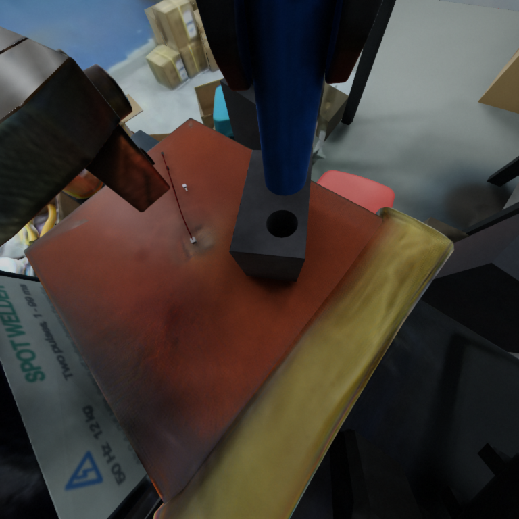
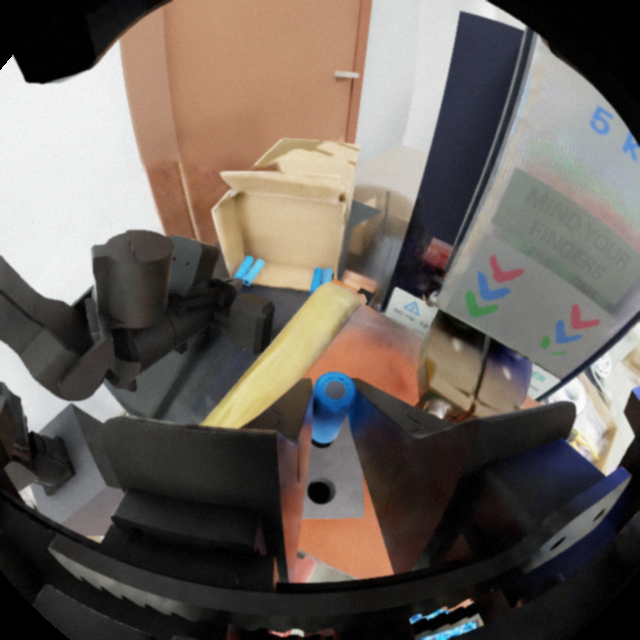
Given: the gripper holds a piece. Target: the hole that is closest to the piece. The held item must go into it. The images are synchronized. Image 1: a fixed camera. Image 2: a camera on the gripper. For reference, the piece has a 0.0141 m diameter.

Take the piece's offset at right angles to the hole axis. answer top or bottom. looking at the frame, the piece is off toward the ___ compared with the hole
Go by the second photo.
bottom
